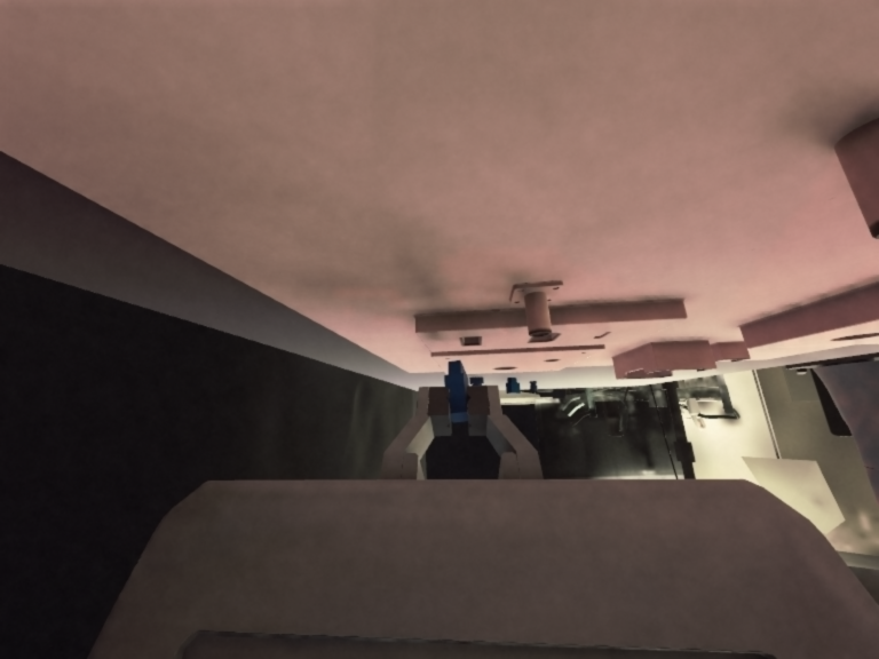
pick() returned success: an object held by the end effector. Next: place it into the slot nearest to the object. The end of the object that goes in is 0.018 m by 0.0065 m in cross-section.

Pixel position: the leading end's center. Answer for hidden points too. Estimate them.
(458, 370)
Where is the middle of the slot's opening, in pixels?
(471, 341)
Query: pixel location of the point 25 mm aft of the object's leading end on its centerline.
(459, 415)
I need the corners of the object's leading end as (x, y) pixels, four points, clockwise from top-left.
(448, 361), (460, 359), (468, 378), (457, 380)
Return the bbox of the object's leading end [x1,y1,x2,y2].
[448, 359, 468, 380]
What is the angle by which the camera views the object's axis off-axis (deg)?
57°
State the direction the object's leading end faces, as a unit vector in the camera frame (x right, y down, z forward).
[0.02, -0.75, 0.66]
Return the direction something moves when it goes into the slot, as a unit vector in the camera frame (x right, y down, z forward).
[-0.02, -0.97, 0.26]
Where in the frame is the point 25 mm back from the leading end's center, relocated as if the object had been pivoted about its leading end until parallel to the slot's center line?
(460, 420)
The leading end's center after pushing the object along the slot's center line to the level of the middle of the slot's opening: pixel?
(457, 342)
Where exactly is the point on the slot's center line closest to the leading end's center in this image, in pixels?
(472, 369)
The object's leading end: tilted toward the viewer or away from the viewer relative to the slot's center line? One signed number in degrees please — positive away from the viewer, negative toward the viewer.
26
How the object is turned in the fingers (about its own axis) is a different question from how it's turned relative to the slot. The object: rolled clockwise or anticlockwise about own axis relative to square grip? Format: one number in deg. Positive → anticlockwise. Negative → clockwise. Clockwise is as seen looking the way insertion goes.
12
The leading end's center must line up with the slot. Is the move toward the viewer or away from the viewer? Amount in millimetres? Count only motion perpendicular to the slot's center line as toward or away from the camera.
Unclear from this view: probably between 5 mm toward and 7 mm away. I'd look again from closer, or from another side.
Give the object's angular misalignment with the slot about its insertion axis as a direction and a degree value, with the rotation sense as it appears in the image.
anticlockwise 10 deg
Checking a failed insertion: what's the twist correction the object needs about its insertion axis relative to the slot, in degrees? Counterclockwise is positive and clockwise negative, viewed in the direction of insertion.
-10°
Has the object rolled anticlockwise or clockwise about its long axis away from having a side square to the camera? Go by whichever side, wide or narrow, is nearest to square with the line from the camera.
Anticlockwise
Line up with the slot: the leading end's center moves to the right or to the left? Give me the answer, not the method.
Right
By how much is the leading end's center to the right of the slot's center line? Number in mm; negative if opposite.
-7
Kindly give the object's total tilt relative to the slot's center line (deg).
26°
